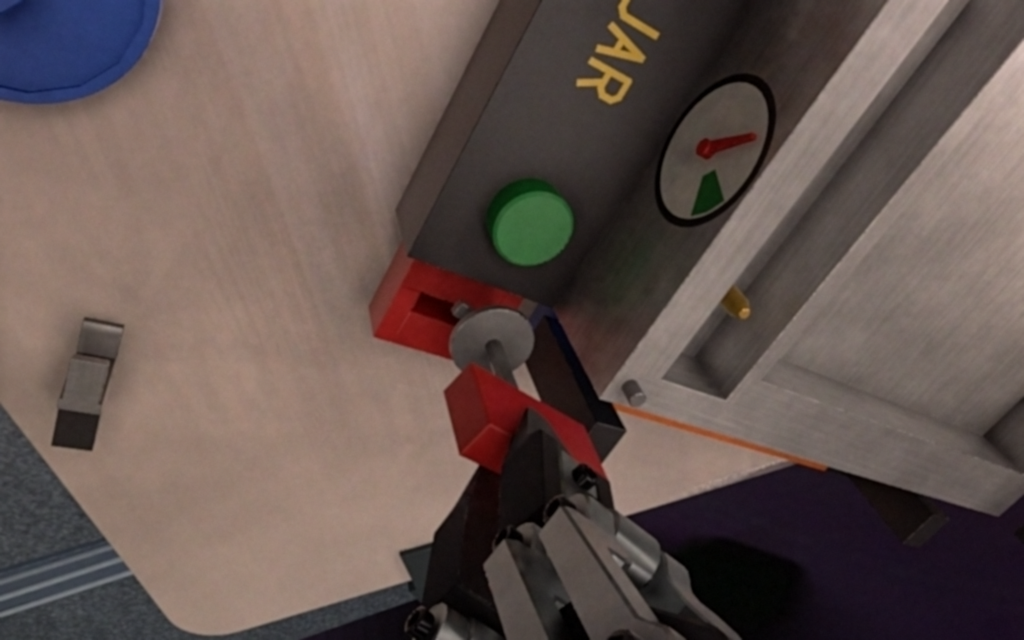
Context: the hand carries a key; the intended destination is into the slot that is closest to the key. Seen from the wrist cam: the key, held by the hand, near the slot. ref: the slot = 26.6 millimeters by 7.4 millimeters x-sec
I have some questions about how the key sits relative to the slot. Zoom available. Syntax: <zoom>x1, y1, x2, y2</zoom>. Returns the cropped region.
<zoom>300, 170, 580, 450</zoom>
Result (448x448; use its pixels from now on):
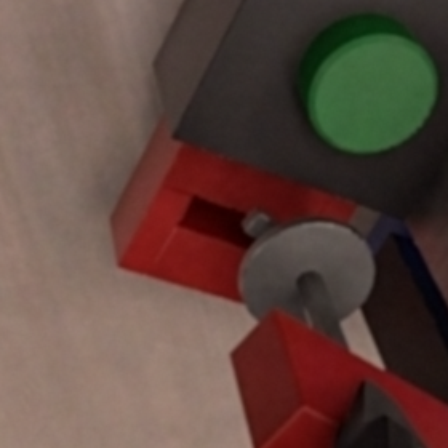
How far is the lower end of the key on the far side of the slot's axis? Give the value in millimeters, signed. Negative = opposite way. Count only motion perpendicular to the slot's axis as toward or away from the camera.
-4.9
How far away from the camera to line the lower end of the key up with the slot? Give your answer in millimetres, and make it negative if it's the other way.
+4.9
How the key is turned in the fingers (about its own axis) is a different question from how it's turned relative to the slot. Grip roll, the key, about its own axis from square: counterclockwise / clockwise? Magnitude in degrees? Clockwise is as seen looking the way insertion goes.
0 degrees
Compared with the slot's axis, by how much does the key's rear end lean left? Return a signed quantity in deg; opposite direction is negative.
0
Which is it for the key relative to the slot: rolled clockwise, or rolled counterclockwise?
Clockwise
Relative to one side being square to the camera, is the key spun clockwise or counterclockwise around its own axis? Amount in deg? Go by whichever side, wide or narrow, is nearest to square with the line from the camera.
Counterclockwise, 32 degrees
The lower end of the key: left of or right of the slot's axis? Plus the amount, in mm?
Right, 9.1 mm
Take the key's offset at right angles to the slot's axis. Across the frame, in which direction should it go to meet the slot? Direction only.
left
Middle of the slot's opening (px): (243, 230)
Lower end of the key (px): (292, 237)
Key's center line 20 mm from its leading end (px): (314, 297)
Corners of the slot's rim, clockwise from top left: (193, 196), (306, 234), (289, 261), (177, 226)
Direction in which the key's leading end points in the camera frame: [-0.24, -0.56, 0.79]
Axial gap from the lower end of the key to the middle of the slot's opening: 14.5 mm
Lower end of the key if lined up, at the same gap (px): (256, 270)
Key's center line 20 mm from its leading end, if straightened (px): (315, 297)
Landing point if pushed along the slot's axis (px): (278, 198)
